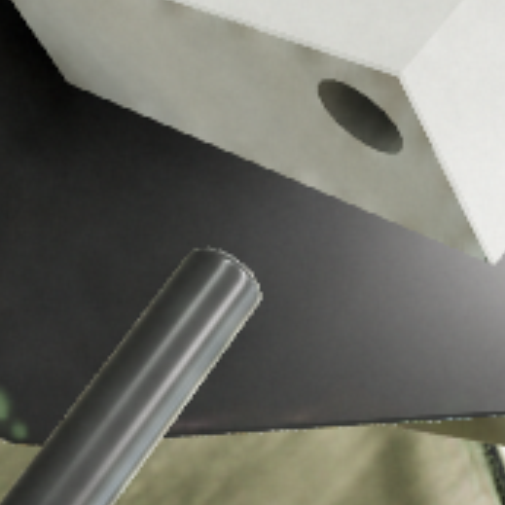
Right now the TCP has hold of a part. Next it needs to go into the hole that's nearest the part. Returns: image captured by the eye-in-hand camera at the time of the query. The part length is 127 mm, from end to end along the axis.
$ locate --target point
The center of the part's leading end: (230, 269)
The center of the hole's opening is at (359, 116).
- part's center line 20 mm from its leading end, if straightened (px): (128, 390)
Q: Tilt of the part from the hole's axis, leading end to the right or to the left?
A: left
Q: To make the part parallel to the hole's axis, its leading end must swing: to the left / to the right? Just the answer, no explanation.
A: right
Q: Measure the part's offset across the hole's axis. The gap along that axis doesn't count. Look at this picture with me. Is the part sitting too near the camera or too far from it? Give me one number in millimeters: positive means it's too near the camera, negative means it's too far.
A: +6.2 mm
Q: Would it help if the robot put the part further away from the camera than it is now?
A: Yes
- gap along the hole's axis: 29.4 mm
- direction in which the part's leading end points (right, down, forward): [0.59, -0.70, 0.40]
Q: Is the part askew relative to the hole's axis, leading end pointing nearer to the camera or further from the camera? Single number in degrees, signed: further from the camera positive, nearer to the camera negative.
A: 8
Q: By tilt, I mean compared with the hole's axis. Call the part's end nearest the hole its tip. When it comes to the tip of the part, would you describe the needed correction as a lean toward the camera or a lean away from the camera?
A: Toward
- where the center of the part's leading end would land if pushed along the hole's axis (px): (370, 102)
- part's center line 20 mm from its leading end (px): (139, 392)
